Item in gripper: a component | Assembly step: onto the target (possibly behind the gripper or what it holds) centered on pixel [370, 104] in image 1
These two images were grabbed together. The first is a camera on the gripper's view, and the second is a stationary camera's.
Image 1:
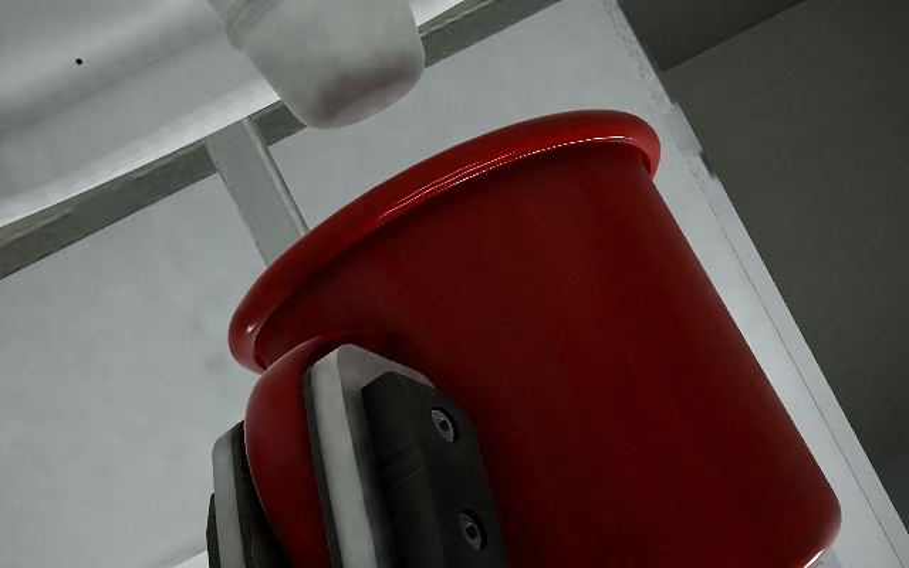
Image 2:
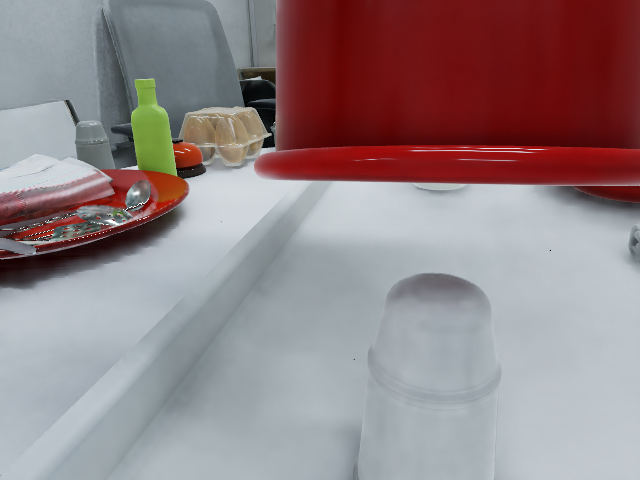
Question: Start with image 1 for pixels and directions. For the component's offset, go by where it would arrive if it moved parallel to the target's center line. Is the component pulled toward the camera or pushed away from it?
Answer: pushed

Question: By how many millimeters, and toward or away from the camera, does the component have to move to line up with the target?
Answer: 3 mm toward the camera.

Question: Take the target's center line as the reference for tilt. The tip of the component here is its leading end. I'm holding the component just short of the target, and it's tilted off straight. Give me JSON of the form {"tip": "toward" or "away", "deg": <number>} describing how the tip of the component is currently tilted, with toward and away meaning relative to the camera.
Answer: {"tip": "away", "deg": 13}

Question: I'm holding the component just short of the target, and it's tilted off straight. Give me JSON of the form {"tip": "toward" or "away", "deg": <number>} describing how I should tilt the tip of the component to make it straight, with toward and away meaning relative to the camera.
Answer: {"tip": "toward", "deg": 13}

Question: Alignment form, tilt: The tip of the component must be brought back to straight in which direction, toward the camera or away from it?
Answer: The tip must be brought back 13° toward the camera.
